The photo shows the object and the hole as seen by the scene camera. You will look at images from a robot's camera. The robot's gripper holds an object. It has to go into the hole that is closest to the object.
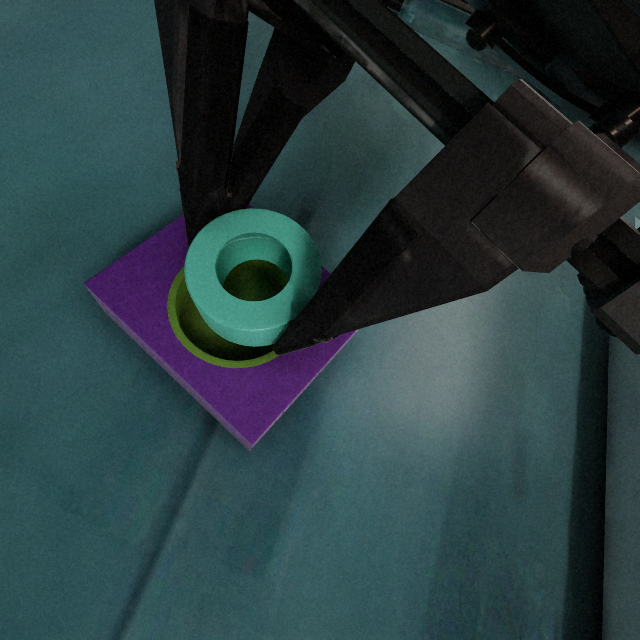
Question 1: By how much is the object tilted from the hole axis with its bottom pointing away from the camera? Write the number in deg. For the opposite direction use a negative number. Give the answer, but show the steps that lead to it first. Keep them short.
Bottom at (256, 289)
10 mm back along its center line: (255, 277)
If it were straight, that would be at (258, 275)
The difference has a component of 2.0 px toward the camera
At about 2.61 px/mm, that's 2.0 / 2.61 = 0.8 mm
Its tail end leans asin(0.8 / 10) = 5° that way, so its bottom points away from the camera
So: 5

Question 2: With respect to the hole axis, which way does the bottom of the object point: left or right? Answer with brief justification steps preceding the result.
Bottom at (256, 289)
10 mm back along its center line: (255, 277)
If it were straight, that would be at (258, 275)
The difference has a component of 2.8 px left
At about 3.0 px/mm, that's 2.8 / 3.0 = 0.9 mm
Its tail end leans asin(0.9 / 10) = 5° that way, so its bottom points right
So: Right

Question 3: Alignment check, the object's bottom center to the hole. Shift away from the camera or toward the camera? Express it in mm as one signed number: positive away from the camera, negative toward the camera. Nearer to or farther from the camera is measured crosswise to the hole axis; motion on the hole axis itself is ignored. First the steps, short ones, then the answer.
Bottom at (256, 289), hole at (238, 302)
Gap along the axis ≈ 6.1 mm
Pushed straight in, it lands at (256, 296)
Its miss has a component of 7.6 px away from the camera
Scale that way ≈ 2.43 px/mm
Offset = 7.6 / 2.43 = 3.1 mm
So: -3.1

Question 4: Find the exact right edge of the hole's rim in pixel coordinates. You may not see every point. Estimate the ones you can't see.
(298, 307)

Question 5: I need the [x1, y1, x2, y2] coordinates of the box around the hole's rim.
[175, 251, 297, 360]

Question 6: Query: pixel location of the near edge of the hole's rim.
(233, 360)

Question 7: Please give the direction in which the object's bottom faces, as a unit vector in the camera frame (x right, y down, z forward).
[-0.11, 0.31, 0.94]
